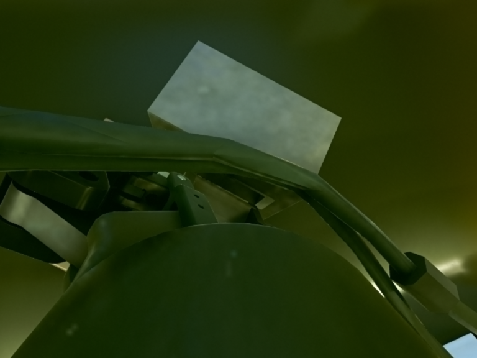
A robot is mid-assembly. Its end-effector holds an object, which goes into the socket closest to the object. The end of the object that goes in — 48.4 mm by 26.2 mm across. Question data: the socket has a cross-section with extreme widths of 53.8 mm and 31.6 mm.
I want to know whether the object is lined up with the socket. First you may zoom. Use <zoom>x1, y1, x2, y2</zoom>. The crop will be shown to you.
<zoom>180, 120, 320, 260</zoom>
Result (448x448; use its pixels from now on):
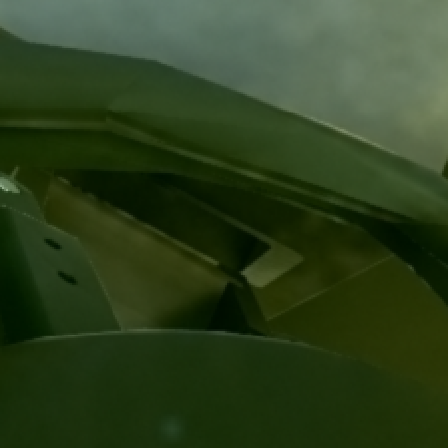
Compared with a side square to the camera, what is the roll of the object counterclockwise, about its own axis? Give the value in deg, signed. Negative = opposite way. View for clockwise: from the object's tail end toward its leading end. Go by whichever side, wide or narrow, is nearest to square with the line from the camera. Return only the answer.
-9
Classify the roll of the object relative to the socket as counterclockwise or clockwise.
Clockwise
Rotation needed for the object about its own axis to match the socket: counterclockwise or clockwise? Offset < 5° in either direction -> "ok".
Counterclockwise
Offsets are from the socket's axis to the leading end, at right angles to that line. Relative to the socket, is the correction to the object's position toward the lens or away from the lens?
Away from the lens
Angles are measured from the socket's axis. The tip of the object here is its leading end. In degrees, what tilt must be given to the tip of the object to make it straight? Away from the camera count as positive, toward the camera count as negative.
-4°
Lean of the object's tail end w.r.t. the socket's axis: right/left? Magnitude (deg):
1° right
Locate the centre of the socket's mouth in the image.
(147, 203)
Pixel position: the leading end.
(129, 236)
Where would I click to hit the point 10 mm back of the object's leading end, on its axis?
(107, 277)
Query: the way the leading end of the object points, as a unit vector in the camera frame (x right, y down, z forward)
[0.42, -0.83, 0.38]
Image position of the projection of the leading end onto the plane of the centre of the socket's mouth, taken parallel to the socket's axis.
(152, 194)
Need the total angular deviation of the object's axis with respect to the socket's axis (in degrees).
4
